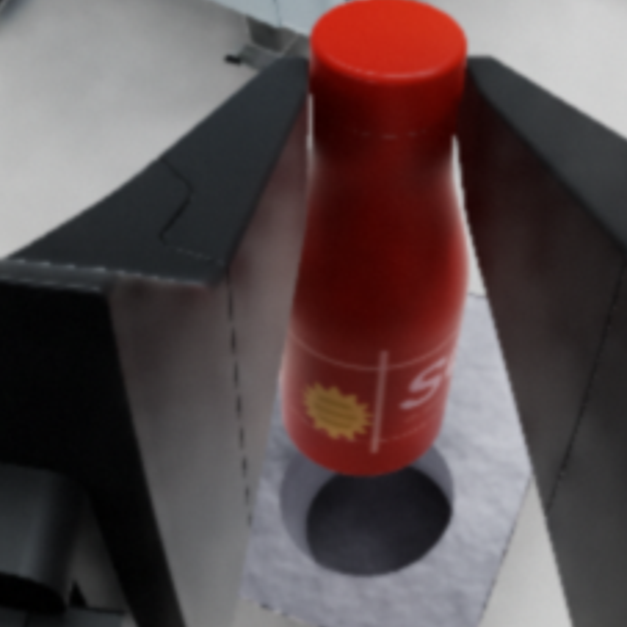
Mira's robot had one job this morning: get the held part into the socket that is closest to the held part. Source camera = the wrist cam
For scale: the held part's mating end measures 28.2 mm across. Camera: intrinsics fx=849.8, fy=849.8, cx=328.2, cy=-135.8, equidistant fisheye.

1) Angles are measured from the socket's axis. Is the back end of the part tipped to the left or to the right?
right
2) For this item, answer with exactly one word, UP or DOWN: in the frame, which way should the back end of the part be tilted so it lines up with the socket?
DOWN
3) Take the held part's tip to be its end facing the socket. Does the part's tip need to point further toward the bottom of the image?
No
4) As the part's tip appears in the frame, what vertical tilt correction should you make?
Tip tilted up
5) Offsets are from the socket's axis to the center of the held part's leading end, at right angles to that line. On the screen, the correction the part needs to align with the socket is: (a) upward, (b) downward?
(b) downward
